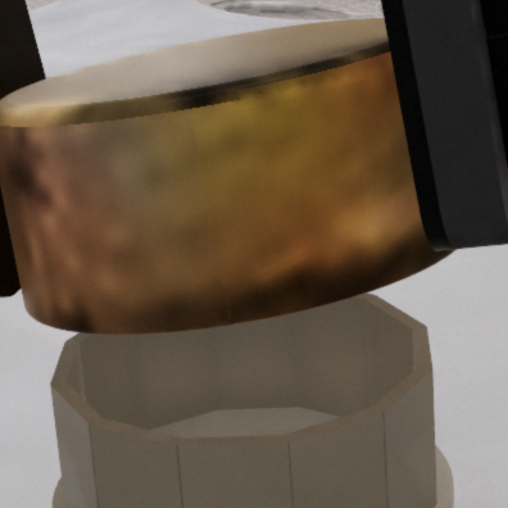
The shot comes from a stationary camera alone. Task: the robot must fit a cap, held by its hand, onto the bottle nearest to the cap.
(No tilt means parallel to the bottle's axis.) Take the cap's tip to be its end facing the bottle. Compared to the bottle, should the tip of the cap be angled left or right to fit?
Left.

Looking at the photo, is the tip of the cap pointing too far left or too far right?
It's pointing too far right.

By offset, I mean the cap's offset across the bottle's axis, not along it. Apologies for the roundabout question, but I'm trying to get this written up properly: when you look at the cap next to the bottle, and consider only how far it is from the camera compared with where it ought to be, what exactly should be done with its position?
Move it closer to the camera

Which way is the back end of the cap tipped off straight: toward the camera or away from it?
The back end is tipped away from the camera.

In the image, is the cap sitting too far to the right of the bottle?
Yes
